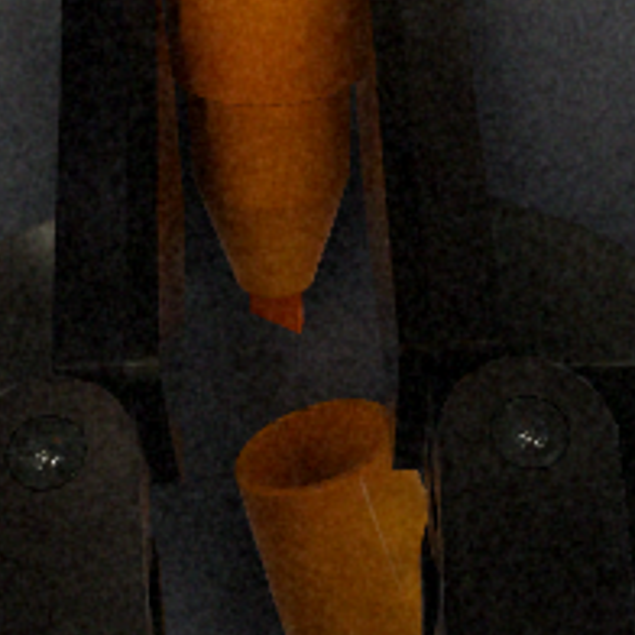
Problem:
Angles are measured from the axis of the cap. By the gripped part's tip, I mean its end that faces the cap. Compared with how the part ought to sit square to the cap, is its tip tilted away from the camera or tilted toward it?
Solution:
Away from the camera
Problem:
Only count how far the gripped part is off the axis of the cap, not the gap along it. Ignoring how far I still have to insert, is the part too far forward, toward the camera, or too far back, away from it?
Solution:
It's too far back.
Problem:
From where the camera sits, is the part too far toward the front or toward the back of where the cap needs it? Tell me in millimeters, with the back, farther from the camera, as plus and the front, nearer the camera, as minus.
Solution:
+1.6 mm
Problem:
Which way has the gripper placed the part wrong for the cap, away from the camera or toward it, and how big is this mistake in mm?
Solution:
Away from the camera, 1.6 mm.
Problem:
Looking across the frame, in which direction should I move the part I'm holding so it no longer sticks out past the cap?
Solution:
To the left.
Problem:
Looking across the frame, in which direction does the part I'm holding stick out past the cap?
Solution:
To the right.
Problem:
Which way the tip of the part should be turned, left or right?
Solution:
It should be turned to the right.
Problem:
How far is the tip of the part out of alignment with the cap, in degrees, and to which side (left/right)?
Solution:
15 degrees, left
